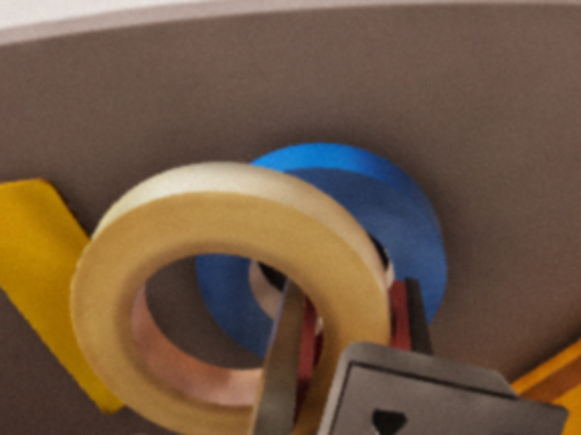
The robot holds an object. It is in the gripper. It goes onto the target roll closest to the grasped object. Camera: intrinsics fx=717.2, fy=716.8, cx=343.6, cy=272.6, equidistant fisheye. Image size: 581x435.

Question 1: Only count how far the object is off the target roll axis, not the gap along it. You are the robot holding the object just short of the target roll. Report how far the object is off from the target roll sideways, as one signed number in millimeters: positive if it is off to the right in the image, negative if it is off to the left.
-21.4 mm
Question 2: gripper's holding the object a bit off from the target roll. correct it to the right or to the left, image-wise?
to the right
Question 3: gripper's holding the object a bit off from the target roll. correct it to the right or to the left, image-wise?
to the right
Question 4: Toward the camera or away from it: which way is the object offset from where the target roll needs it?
Toward
